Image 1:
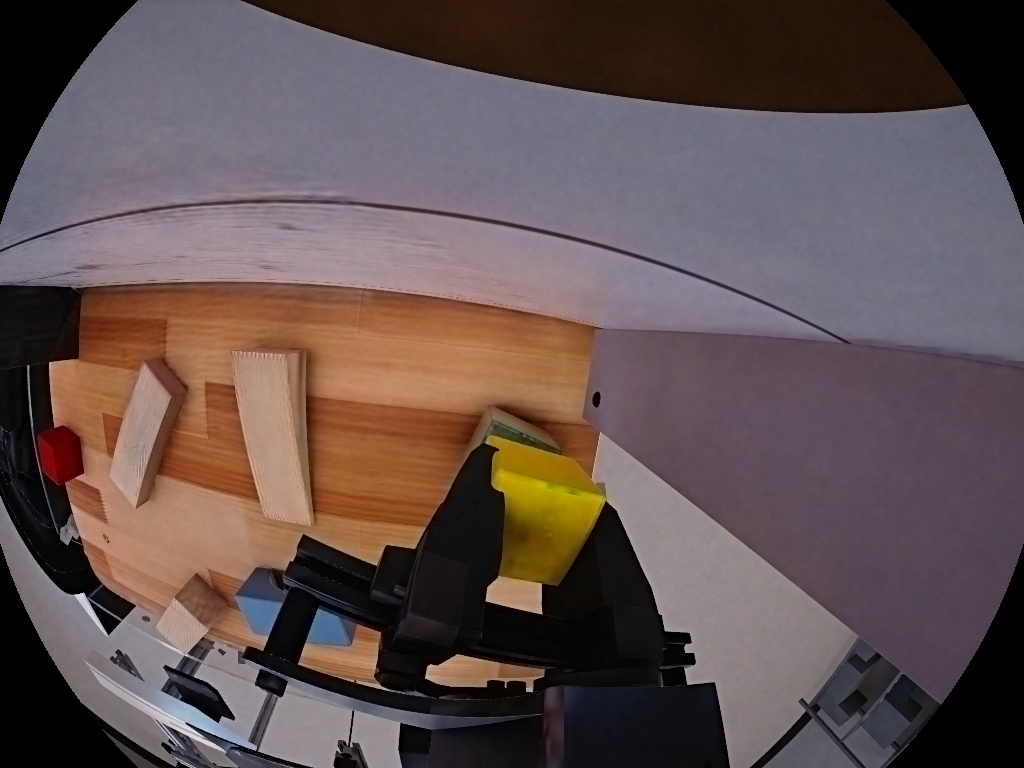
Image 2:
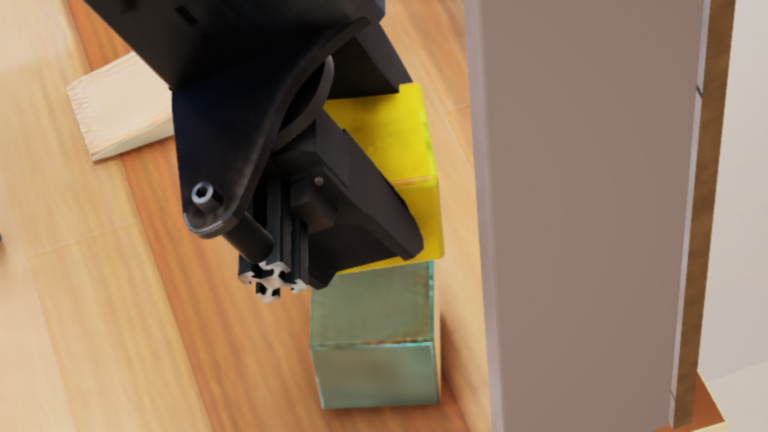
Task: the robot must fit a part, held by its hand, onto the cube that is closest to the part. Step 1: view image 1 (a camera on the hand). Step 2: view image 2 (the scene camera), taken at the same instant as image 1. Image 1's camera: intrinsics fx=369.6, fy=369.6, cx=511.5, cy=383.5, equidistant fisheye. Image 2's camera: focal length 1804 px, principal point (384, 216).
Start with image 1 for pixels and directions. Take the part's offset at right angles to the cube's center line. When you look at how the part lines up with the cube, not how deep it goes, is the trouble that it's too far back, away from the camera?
No

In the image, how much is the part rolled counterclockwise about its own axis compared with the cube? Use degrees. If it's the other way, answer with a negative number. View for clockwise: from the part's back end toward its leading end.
8

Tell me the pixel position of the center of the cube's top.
(512, 470)

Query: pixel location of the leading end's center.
(517, 488)

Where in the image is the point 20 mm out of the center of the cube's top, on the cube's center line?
(520, 492)

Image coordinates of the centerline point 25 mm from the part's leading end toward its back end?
(532, 528)

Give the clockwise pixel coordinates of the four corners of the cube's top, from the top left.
(493, 419), (564, 451), (529, 515), (459, 487)

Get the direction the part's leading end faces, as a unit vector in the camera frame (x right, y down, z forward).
[-0.13, -0.15, 0.98]

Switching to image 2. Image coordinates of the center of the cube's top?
(371, 291)

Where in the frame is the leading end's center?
(374, 219)

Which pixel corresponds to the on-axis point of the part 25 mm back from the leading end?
(364, 149)

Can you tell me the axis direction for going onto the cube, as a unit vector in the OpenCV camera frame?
[0.08, 0.60, 0.79]

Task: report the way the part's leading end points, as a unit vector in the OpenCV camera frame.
[0.08, 0.60, 0.79]

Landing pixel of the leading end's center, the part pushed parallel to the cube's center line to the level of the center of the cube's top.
(382, 280)

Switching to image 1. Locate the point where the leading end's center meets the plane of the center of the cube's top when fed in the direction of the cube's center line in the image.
(508, 461)

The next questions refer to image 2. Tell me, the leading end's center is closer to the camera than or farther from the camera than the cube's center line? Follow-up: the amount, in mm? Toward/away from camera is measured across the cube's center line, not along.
Farther, 3 mm

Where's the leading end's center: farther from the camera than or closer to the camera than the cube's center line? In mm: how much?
Farther, 3 mm
